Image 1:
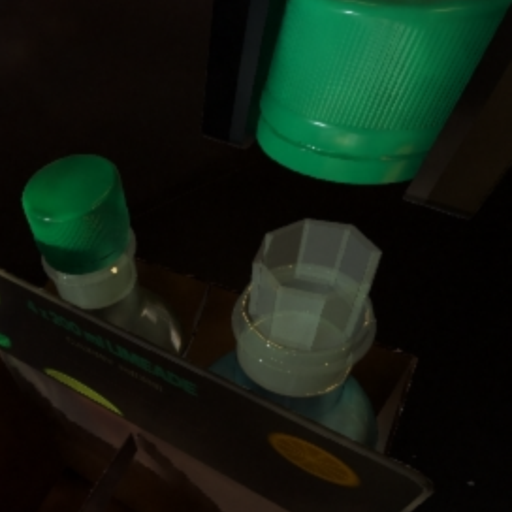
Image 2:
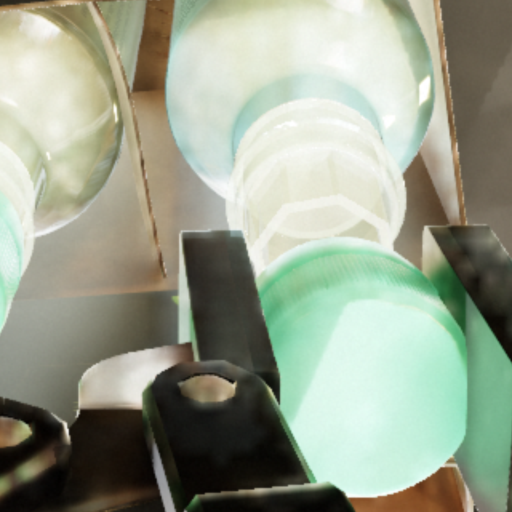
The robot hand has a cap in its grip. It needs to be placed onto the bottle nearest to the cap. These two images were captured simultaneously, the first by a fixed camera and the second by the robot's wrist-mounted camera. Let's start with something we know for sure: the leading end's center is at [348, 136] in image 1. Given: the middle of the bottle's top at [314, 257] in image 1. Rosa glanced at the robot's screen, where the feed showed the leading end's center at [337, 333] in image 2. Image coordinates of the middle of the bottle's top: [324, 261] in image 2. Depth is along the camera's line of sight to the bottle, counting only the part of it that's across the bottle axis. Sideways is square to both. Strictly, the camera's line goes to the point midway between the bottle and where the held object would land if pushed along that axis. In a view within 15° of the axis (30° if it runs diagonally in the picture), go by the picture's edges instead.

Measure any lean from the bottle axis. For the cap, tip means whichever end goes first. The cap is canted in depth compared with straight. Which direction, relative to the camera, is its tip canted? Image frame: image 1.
Toward the camera
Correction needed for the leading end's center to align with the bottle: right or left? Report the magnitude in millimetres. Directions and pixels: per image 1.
Left, 0.5 mm
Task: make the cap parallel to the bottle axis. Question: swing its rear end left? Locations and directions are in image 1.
Yes
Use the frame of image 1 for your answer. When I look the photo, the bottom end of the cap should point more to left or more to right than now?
right
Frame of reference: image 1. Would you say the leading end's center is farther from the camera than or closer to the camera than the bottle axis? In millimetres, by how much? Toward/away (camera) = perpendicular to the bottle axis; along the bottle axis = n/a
Farther, 1.9 mm
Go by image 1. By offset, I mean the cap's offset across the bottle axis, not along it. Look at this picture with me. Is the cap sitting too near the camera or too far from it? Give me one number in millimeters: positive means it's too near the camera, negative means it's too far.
-1.9 mm
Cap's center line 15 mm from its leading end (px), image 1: [395, 17]
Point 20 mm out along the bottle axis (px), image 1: [336, 165]
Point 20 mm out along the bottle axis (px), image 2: [335, 333]
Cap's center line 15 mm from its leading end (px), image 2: [358, 380]
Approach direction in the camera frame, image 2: [0.07, -0.39, 0.92]
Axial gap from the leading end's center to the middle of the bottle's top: 23.7 mm
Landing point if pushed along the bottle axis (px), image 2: [324, 248]
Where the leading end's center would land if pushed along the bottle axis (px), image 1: [319, 250]
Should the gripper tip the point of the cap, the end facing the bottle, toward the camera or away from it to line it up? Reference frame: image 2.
Toward the camera
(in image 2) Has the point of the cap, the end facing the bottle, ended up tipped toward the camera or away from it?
Away from it
